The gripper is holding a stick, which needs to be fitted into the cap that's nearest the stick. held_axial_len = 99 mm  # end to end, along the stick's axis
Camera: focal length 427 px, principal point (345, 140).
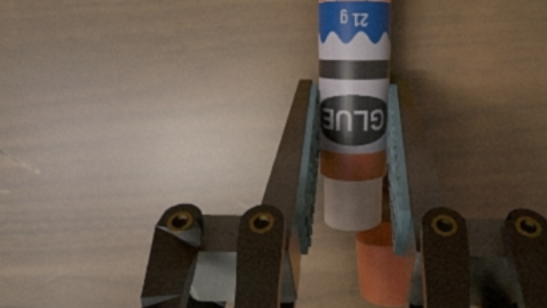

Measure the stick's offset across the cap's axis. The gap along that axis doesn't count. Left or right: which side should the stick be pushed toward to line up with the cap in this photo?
right
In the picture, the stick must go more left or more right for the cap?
More right
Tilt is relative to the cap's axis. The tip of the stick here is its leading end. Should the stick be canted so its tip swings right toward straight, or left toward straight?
Right
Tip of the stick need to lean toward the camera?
Yes
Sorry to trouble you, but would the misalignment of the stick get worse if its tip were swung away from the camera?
Yes
